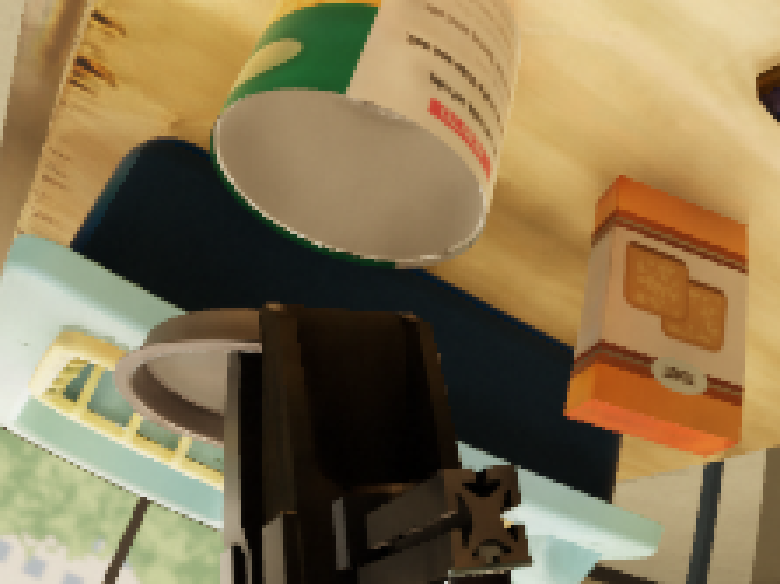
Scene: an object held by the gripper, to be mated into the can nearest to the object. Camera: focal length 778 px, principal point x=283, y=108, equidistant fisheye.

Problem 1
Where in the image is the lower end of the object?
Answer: x=282, y=374
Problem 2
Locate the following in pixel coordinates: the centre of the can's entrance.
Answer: x=346, y=183
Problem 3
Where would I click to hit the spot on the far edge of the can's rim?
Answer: x=324, y=245
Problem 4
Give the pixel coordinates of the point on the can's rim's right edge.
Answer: x=476, y=229
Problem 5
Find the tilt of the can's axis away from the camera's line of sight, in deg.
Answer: 57
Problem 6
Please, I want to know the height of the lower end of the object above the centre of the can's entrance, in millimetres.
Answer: 46
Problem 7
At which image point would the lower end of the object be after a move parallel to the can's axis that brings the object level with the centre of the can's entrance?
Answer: x=348, y=197
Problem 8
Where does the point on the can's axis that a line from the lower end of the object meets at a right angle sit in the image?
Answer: x=278, y=364
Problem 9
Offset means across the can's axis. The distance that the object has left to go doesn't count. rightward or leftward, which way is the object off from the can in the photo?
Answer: rightward
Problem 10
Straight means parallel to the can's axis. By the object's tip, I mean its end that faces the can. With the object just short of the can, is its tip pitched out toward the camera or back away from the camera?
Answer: Back away from the camera
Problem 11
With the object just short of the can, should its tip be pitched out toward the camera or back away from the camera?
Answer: Out toward the camera
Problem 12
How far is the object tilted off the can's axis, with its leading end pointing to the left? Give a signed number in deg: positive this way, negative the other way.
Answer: 11
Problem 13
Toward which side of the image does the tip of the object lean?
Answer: Left
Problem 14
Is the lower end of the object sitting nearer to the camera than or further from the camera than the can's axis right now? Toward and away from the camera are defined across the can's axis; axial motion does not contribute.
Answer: Further
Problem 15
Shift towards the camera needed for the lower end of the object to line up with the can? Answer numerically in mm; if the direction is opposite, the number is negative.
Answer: 5
